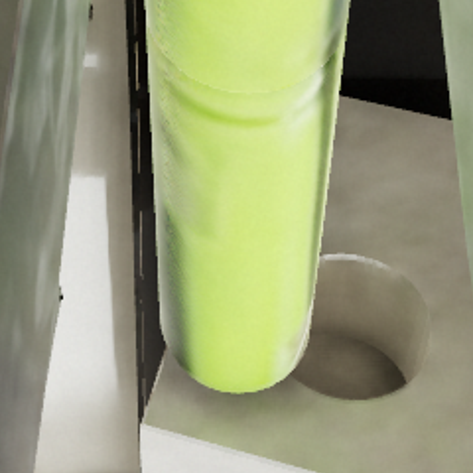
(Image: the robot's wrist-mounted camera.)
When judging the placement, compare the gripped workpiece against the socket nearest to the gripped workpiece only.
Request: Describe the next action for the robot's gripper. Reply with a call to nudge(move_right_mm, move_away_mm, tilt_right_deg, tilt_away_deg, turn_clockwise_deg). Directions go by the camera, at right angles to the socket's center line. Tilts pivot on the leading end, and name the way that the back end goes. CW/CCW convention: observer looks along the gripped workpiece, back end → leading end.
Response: nudge(14.0, 4.5, 0, 3, 0)
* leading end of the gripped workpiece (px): (236, 329)
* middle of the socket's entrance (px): (347, 325)
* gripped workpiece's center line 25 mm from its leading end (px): (240, 238)
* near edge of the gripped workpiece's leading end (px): (227, 395)
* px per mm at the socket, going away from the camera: 6.8
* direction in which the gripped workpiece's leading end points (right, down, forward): [0.10, 0.53, 0.84]
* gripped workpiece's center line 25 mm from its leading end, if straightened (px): (242, 229)
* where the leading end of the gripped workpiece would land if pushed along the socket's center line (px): (235, 341)
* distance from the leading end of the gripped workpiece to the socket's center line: 14.7 mm
